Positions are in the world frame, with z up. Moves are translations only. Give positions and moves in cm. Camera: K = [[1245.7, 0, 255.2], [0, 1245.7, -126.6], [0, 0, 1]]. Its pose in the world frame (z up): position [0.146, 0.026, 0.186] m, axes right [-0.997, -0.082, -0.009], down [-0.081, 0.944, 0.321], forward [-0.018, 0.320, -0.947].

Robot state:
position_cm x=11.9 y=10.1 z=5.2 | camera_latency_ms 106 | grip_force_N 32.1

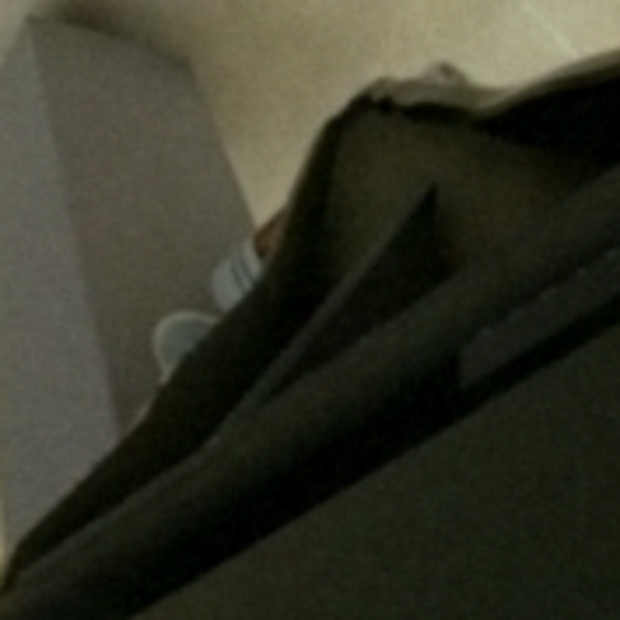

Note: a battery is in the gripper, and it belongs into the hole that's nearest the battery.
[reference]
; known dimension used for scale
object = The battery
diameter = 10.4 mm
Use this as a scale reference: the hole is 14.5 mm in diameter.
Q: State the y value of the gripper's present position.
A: 10.1
